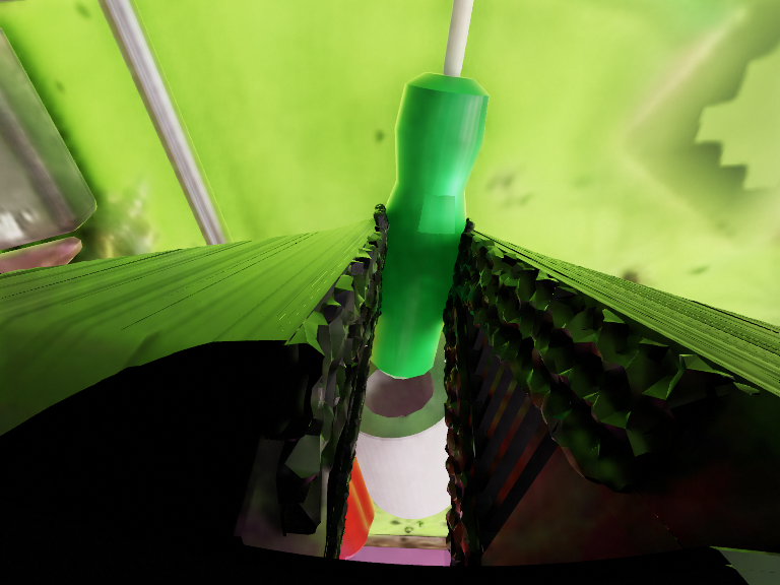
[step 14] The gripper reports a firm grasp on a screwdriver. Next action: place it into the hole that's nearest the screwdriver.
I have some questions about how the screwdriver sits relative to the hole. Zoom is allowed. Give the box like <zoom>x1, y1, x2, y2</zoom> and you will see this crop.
<zoom>190, 90, 550, 450</zoom>
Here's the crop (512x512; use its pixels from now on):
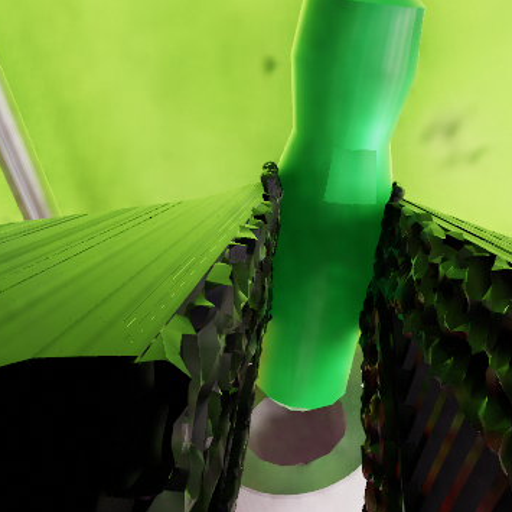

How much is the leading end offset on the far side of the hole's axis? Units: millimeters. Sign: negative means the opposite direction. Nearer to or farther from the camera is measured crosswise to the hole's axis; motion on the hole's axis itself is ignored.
6.1

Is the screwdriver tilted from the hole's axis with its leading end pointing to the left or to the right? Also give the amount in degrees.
Left, 15°

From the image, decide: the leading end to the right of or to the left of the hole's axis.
Right

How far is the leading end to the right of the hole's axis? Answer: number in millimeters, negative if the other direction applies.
1.7

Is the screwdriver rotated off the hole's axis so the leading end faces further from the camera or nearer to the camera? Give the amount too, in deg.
Further, 4°

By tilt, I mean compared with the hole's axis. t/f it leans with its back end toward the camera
true
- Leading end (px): (297, 390)
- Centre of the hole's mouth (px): (295, 423)
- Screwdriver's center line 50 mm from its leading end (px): (340, 139)
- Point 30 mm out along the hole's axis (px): (267, 289)
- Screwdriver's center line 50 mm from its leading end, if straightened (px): (247, 139)
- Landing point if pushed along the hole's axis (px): (299, 399)
